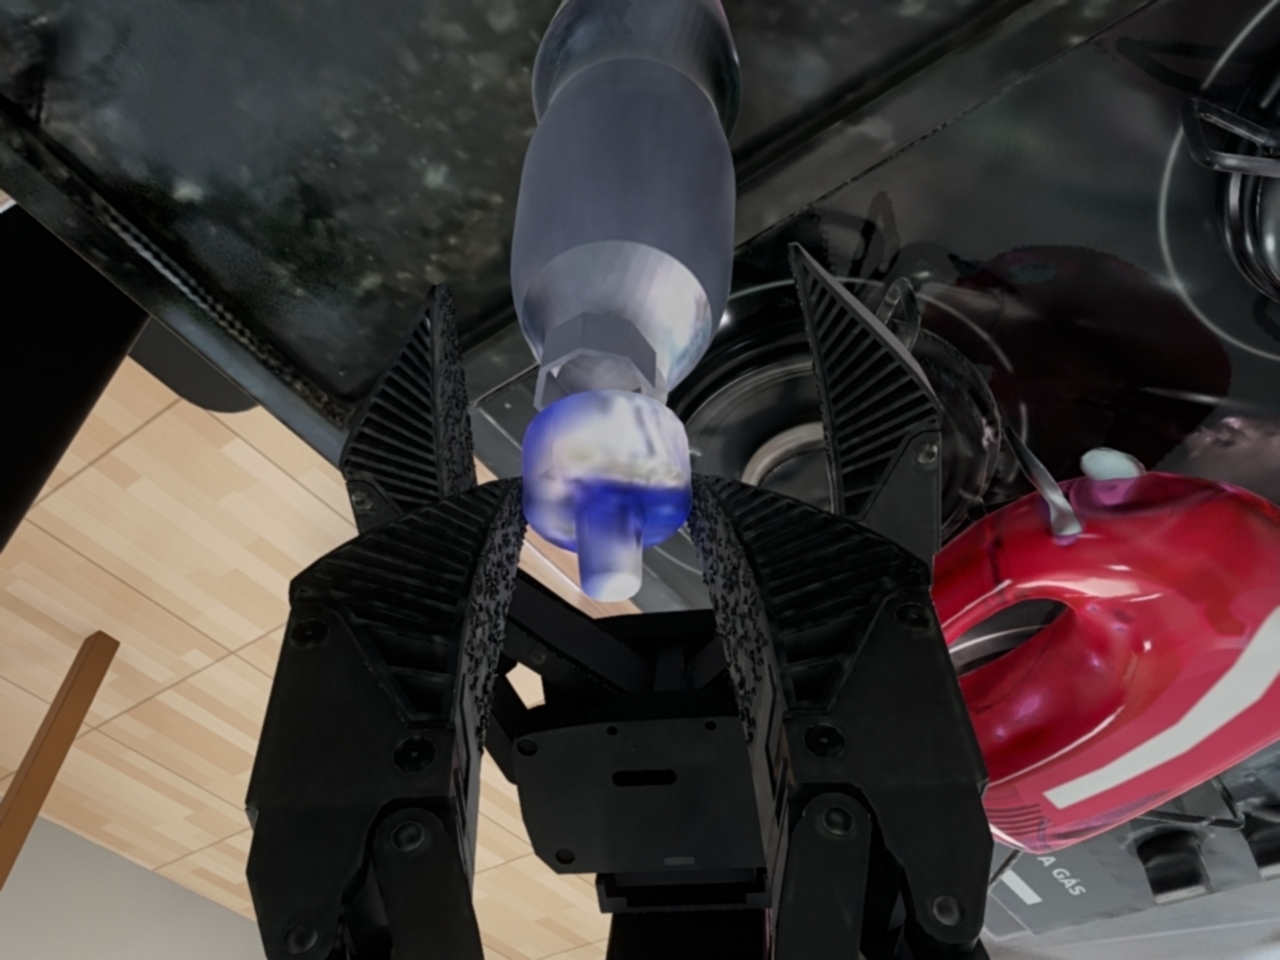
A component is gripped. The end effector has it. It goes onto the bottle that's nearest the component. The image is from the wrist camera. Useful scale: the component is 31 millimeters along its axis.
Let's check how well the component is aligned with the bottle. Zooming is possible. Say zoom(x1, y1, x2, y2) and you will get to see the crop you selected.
zoom(440, 170, 870, 600)
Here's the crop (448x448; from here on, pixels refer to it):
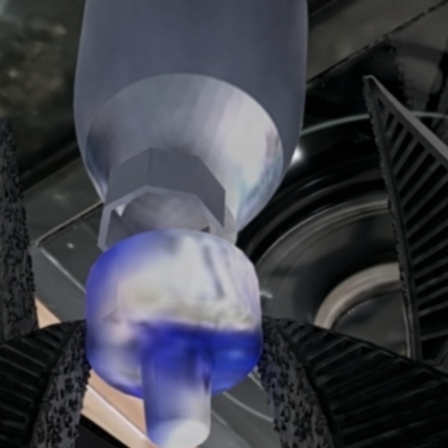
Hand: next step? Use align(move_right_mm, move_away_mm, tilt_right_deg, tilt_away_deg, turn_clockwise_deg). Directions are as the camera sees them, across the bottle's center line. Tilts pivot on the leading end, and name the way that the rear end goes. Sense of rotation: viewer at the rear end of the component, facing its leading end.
align(-3.0, 6.0, -6, -8, 0)
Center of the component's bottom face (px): [172, 285]
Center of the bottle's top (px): [160, 237]
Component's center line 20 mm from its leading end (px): [175, 378]
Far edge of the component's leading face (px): [165, 338]
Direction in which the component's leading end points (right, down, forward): [-0.05, -0.78, 0.63]
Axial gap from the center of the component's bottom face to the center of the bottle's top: 20 mm
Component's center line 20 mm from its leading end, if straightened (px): [164, 367]
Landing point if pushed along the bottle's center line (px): [178, 214]
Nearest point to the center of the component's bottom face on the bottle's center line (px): [152, 309]
